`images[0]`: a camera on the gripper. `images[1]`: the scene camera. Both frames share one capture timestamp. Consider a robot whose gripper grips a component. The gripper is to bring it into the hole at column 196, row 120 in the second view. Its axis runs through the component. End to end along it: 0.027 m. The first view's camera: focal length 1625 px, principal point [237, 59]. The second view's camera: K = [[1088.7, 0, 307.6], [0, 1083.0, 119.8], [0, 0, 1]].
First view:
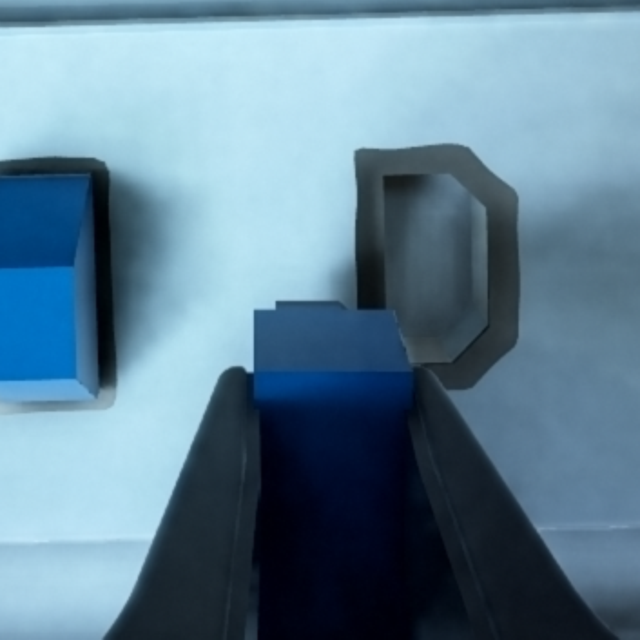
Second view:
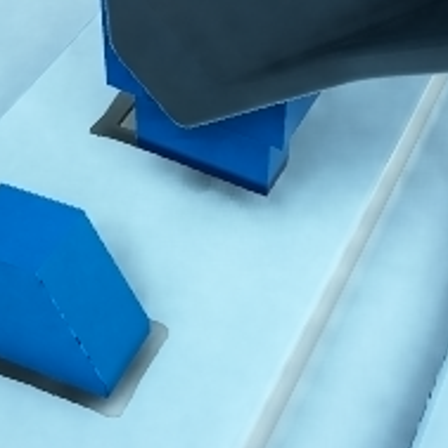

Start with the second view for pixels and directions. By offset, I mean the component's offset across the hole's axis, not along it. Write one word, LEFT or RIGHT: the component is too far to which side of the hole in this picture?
RIGHT
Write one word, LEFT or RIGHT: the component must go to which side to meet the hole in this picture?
LEFT
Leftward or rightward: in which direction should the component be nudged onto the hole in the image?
Leftward
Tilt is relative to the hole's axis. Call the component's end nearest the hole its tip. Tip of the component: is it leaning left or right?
Left.
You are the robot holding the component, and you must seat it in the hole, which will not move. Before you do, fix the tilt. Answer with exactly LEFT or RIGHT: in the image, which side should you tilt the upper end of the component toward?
LEFT
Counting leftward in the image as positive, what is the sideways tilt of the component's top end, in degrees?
-3°
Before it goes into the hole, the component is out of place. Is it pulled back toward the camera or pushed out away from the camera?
Pulled back
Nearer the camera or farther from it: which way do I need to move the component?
Farther from it.
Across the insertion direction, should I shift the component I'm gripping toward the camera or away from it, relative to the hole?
I should shift it away from the camera.
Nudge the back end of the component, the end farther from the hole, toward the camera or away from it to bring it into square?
Away from it
